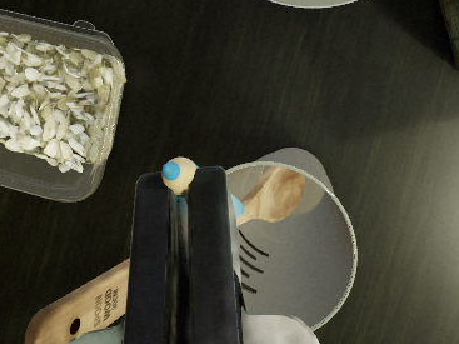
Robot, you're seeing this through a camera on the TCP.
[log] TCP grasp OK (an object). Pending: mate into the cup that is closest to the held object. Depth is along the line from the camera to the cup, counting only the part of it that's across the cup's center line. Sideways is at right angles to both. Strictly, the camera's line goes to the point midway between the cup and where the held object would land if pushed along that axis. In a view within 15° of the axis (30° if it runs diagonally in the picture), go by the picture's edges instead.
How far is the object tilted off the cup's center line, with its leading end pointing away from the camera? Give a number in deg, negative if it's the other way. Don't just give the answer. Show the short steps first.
Leading end at (236, 208)
50 mm back along its center line: (228, 203)
If it were straight, that would be at (213, 245)
The difference has a component of 40.8 px toward the camera
At about 2.58 px/mm, that's 40.8 / 2.58 = 15.8 mm
Its back end leans asin(15.8 / 50) = 18° that way, so its leading end points away from the camera
Answer: 18

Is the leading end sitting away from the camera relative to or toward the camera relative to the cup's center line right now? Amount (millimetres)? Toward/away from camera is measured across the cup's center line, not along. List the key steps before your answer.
Leading end at (236, 208), cup at (267, 251)
Gap along the axis ≈ 53.7 mm
Pushed straight in, it lands at (254, 182)
Its miss has a component of 53.9 px toward the camera
Scale that way ≈ 1.76 px/mm
Offset = 53.9 / 1.76 = 30.6 mm
Answer: toward, 30.6 mm
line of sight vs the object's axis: 4 degrees
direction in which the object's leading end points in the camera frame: [0.09, 0.32, 0.94]
